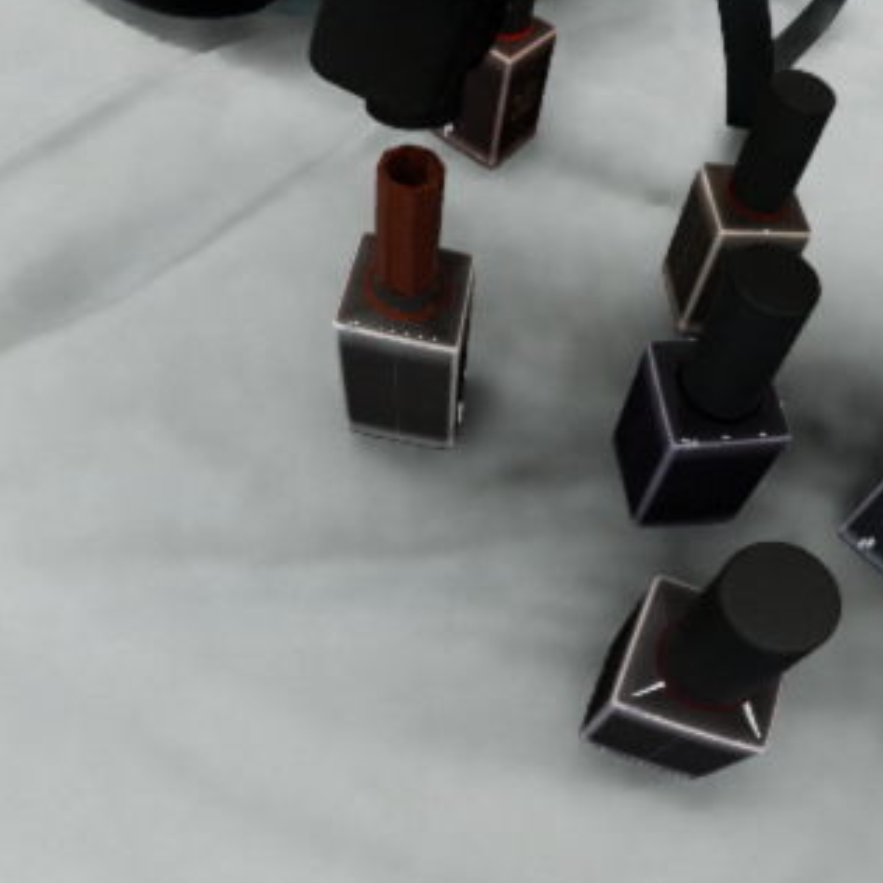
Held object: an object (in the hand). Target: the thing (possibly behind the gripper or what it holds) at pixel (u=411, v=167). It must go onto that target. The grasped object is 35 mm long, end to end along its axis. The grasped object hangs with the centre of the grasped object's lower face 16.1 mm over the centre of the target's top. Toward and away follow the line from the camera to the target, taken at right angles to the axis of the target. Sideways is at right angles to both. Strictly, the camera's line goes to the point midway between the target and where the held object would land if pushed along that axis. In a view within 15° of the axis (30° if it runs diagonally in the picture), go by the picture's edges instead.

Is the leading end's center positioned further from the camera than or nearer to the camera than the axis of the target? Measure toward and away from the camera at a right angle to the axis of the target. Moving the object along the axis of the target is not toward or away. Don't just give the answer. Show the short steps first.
Leading end at (415, 106), target at (411, 167)
Gap along the axis ≈ 16.1 mm
Pushed straight on, it lands at (410, 178)
Its miss has a component of 10.3 px nearer to the camera
Scale that way ≈ 3.98 px/mm
Offset = 10.3 / 3.98 = 2.6 mm
Answer: nearer
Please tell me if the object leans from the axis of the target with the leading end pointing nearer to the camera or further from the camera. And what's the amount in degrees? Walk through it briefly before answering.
Leading end at (415, 106)
10 mm back along its center line: (416, 48)
If it were straight, that would be at (420, 55)
The difference has a component of 8.0 px further from the camera
At about 3.78 px/mm, that's 8.0 / 3.78 = 2.1 mm
Its top leans asin(2.1 / 10) = 12° that way, so its leading end points nearer to the camera
Answer: 12° nearer
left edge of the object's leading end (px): (364, 104)
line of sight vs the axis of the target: 47°
